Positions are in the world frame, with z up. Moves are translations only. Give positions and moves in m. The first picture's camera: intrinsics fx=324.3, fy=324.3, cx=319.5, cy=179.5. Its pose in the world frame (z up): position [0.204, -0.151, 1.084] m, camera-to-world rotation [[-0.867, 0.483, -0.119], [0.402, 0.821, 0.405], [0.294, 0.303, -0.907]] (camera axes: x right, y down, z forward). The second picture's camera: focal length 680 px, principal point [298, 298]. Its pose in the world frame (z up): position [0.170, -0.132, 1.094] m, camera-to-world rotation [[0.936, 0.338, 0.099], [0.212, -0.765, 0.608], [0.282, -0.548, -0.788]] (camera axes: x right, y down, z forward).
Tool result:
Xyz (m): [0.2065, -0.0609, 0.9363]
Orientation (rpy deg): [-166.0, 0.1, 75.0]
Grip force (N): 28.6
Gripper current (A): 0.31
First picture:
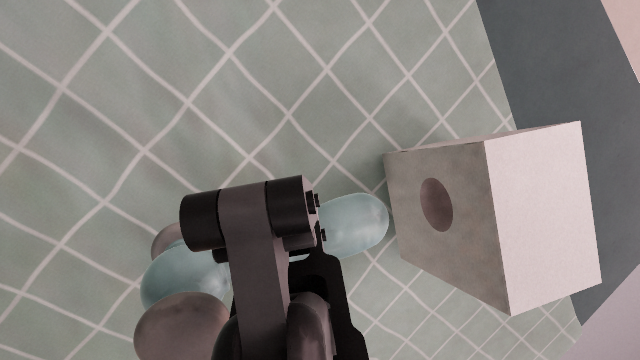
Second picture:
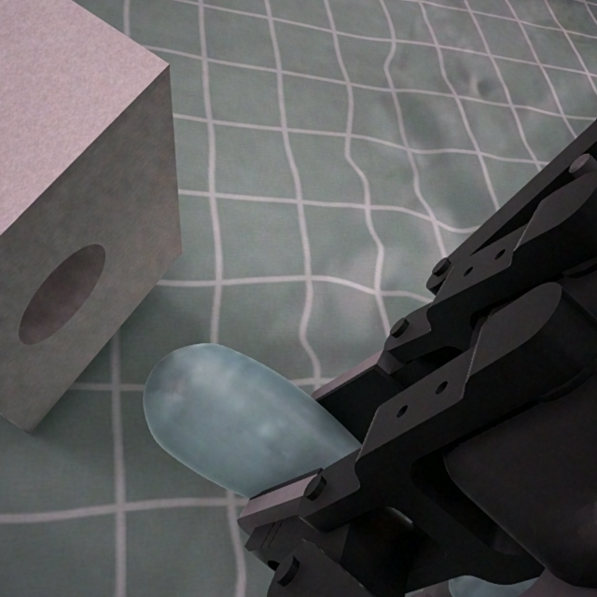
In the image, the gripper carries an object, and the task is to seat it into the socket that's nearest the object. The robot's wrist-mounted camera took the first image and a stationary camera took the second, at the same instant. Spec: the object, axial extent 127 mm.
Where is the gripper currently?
[0.2065, -0.0609, 0.9363]
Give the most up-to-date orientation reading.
[-166.0, 0.1, 75.0]
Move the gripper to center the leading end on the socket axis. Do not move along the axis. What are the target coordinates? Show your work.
Now at [0.2065, -0.0609, 0.9363]
Move by [0.0008, 0.0024, 0.0019]
x: 0.2065 + 0.0008 = 0.2073
y: -0.0609 + 0.0024 = -0.0585
z: 0.9363 + 0.0019 = 0.9382
Final answer: [0.2073, -0.0585, 0.9382]
